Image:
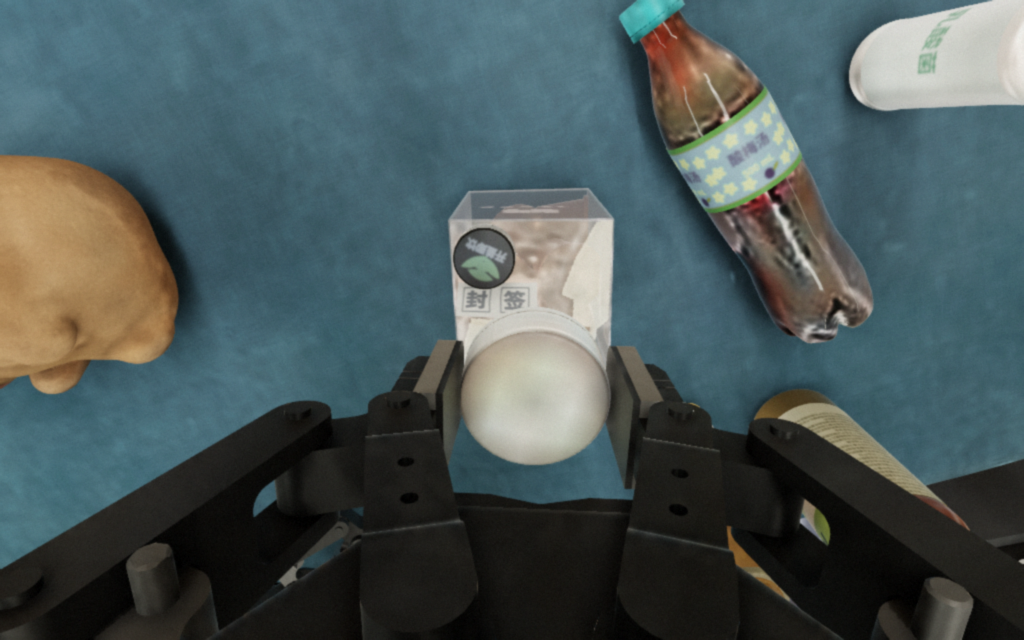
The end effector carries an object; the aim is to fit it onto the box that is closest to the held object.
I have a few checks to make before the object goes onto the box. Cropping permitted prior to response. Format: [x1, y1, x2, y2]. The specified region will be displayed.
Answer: [240, 120, 730, 610]
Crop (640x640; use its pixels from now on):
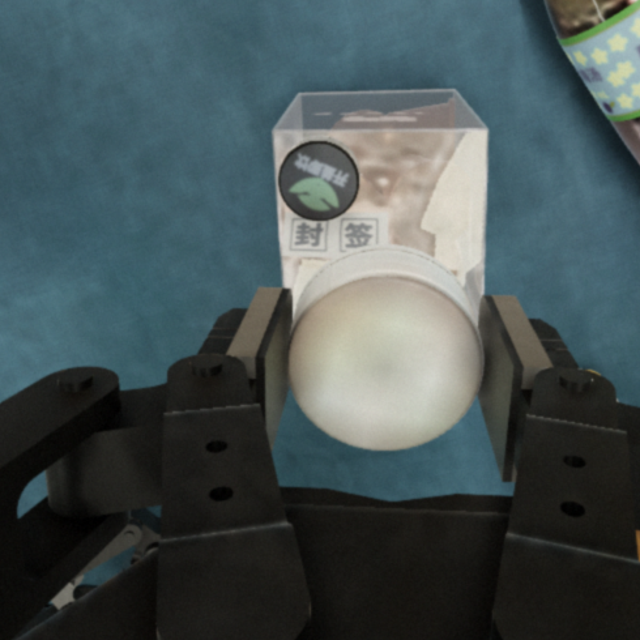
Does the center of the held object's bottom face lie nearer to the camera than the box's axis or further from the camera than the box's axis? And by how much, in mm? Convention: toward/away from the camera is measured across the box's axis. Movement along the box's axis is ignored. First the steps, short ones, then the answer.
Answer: Leading end at (383, 329), box at (382, 233)
Gap along the axis ≈ 119.6 mm
Pushed straight on, it lands at (376, 192)
Its miss has a component of 41.6 px nearer to the camera
Scale that way ≈ 2.49 px/mm
Offset = 41.6 / 2.49 = 16.7 mm
Answer: Nearer, 16.7 mm
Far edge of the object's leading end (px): (388, 408)
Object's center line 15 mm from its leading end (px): (384, 359)
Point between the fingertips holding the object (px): (384, 343)
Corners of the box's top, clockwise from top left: (270, 130), (490, 124), (483, 327), (285, 332)
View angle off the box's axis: 18°
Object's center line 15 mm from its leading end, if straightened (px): (385, 361)
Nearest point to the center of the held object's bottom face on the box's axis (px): (393, 393)
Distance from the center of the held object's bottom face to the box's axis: 16.8 mm
